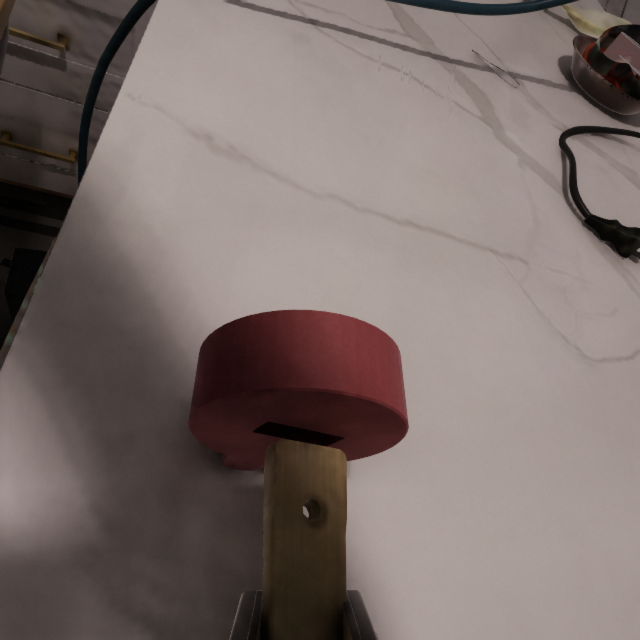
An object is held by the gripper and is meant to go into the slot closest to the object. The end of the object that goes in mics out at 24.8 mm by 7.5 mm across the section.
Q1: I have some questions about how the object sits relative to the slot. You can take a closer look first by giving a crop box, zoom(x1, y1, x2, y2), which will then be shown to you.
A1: zoom(110, 360, 390, 640)
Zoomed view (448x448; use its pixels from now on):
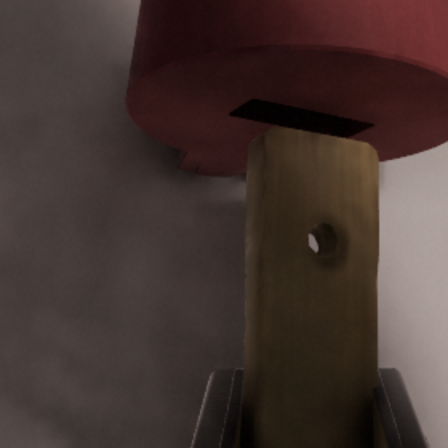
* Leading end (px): [314, 138]
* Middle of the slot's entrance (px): [302, 119]
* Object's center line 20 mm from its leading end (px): [314, 247]
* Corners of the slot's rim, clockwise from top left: [226, 115], [252, 97], [376, 124], [346, 139]
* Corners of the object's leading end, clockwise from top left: [250, 135], [266, 122], [375, 141], [356, 152]
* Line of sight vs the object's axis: 71 deg
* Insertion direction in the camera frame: [0.00, -0.84, 0.54]
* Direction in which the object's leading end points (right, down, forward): [-0.02, -0.83, 0.56]
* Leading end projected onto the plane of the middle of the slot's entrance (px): [314, 115]
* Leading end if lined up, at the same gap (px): [302, 142]
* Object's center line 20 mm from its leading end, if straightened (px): [312, 248]
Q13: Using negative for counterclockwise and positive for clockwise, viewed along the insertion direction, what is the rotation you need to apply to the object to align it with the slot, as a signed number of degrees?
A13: +4°
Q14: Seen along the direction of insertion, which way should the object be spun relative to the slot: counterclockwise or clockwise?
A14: It should be spun clockwise.
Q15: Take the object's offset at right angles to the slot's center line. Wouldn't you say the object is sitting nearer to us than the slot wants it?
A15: Yes
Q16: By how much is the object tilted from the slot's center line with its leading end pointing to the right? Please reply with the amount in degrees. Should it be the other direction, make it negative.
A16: -1
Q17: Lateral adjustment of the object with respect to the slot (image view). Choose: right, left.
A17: Left
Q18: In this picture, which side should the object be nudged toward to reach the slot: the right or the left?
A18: It should be nudged toward the left.
